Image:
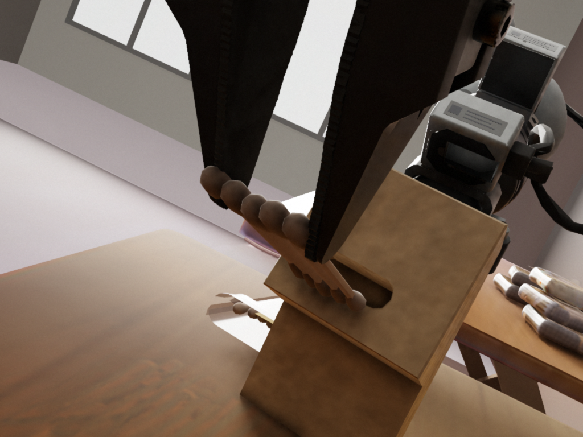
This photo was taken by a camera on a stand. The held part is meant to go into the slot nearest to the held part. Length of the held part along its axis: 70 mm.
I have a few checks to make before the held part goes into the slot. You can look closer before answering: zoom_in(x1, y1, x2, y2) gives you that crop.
zoom_in(230, 180, 420, 370)
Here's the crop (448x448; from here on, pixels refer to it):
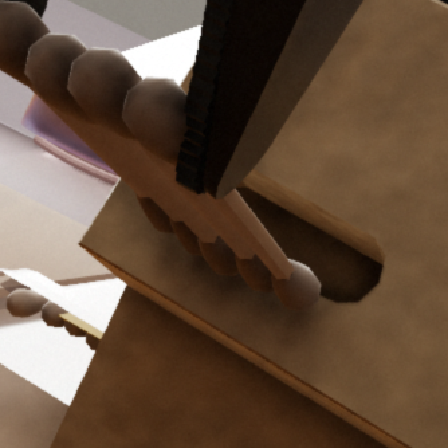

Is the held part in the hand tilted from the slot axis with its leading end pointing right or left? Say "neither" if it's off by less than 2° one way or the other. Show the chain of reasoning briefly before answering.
Leading end at (238, 261)
50 mm back along its center line: (120, 130)
If it were straight, that would be at (130, 124)
The difference has a component of 10.0 px left
At about 12.47 px/mm, that's 10.0 / 12.47 = 0.8 mm
Its rear end leans asin(0.8 / 50) = 1° that way, so its leading end points right
=> neither

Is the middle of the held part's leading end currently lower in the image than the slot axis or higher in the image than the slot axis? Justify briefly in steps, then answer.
Leading end at (238, 261), slot at (276, 230)
Gap along the axis ≈ 1.0 mm
Pushed straight in, it lands at (240, 262)
Its miss has a component of 30.9 px down in the image
Scale that way ≈ 8.92 px/mm
Offset = 30.9 / 8.92 = 3.5 mm
=> Lower

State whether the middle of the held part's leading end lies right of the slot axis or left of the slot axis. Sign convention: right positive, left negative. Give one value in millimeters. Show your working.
Leading end at (238, 261), slot at (276, 230)
Gap along the axis ≈ 1.0 mm
Pushed straight in, it lands at (240, 262)
Its miss has a component of 37.1 px left
Scale that way ≈ 9.03 px/mm
Offset = 37.1 / 9.03 = 4.1 mm
=> -4.1

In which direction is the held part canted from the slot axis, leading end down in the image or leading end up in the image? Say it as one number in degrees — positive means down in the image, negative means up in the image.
-1

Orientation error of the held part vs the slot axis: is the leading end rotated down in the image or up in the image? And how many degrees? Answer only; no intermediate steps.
Up, 1°

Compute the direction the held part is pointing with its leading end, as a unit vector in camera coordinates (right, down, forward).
[0.24, 0.31, 0.92]

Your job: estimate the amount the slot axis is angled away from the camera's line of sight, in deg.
16°
